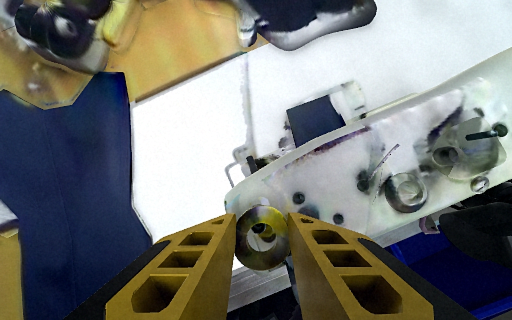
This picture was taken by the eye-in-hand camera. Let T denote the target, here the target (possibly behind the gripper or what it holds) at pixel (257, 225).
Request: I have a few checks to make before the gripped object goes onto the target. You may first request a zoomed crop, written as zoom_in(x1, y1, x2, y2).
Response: zoom_in(210, 190, 310, 290)
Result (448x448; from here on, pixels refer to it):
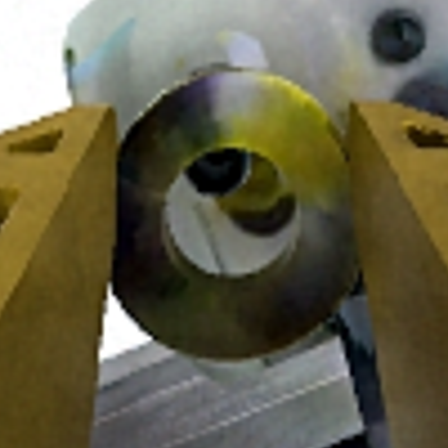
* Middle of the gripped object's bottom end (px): [228, 203]
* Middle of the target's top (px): [214, 160]
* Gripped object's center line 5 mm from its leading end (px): [228, 218]
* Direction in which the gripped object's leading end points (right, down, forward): [0.04, 0.11, 0.99]
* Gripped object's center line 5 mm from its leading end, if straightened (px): [228, 219]
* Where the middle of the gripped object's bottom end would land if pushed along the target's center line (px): [229, 178]
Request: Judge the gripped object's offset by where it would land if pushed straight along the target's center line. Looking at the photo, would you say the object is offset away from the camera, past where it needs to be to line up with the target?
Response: Yes
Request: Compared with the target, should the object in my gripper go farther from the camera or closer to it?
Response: It should go closer to the camera.
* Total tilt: 2°
